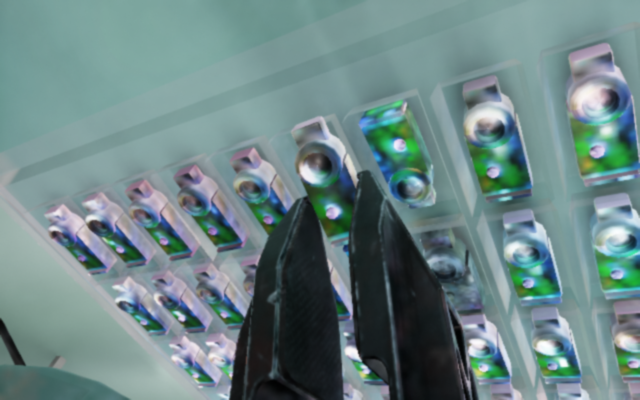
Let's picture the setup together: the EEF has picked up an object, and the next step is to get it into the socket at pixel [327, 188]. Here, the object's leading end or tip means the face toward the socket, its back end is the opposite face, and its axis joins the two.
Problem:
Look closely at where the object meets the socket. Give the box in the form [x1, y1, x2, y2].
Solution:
[170, 0, 520, 350]
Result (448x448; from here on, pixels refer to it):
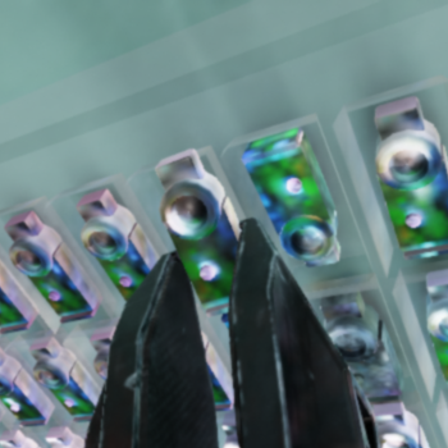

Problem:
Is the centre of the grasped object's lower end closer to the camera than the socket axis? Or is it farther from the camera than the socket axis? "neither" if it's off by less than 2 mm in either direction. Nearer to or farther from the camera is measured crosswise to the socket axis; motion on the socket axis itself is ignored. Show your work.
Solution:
Leading end at x=208, y=225, socket at x=201, y=240
Gap along the axis ≈ 8.9 mm
Pushed straight in, it lands at x=218, y=201
Its miss has a component of 42.4 px closer to the camera
Scale that way ≈ 3.47 px/mm
Offset = 42.4 / 3.47 = 12.2 mm
Answer: Closer

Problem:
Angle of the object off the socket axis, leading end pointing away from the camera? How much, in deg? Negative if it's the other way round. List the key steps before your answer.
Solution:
If it were straight, the object would be seen about 39° from end-on
It's seen about 24° from end-on
Its back end leans 39 - 24 = 15° closer to the camera, so its leading end points farther from the camera
Answer: 15

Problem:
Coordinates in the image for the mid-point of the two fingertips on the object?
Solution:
x=210, y=237

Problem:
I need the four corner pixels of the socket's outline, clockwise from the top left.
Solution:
x=121, y=180, x=206, y=154, x=276, y=297, x=197, y=310

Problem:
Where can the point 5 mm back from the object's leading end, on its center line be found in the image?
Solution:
x=205, y=235

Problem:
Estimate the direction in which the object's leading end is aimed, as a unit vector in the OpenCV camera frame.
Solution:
[0.17, -0.42, 0.89]

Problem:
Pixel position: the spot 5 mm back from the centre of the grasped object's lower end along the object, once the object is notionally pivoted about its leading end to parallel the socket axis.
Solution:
x=202, y=240

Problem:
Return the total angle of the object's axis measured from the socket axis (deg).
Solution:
15
